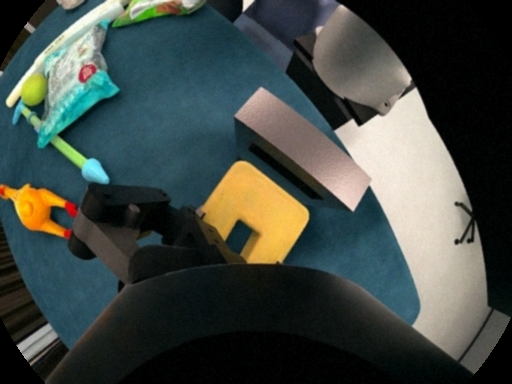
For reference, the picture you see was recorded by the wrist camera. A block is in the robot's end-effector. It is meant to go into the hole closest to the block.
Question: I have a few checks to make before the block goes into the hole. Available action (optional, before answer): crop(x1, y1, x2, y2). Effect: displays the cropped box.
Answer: crop(220, 100, 370, 250)
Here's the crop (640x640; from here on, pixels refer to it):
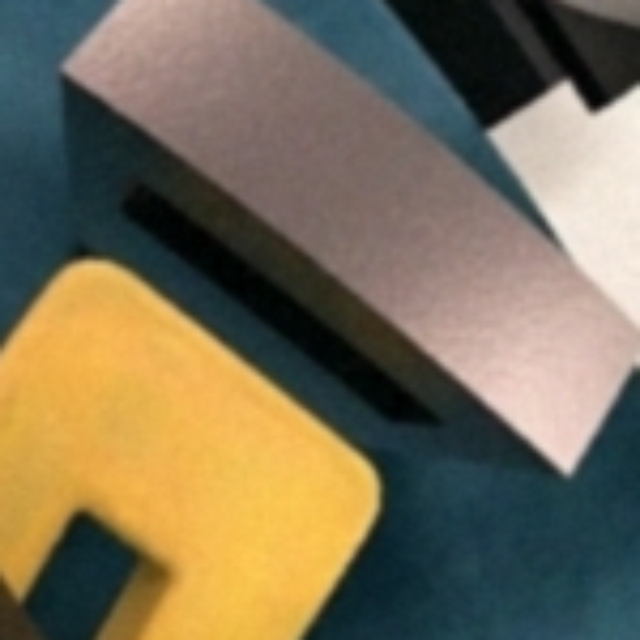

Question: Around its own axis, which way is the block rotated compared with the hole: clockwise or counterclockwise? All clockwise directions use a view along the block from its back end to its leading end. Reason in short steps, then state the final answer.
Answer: Across its leading end, its midline runs from [95, 267] to [351, 468]
Matched to the hole, that would run from [94, 270] to [355, 468]
So it's rolled about 4° clockwise
Answer: clockwise

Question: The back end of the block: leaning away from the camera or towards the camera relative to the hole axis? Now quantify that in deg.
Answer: 6° towards

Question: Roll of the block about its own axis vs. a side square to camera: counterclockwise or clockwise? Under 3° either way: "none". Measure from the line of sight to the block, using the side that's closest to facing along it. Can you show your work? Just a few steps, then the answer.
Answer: Across its leading end, its midline runs from [95, 267] to [351, 468]
Square to the camera, that would run from [93, 275] to [362, 467]
So it's rolled about 11° clockwise
Answer: clockwise

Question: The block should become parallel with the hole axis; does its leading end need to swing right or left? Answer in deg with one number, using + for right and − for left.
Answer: 1

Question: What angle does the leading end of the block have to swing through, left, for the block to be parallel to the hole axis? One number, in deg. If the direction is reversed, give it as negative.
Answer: -1
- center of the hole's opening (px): [275, 309]
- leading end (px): [228, 371]
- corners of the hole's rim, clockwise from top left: [127, 171], [450, 426], [389, 422], [119, 211]
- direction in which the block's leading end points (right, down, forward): [0.58, -0.80, 0.16]
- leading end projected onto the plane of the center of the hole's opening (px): [274, 309]
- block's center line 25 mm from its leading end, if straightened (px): [148, 478]
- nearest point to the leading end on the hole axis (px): [229, 371]
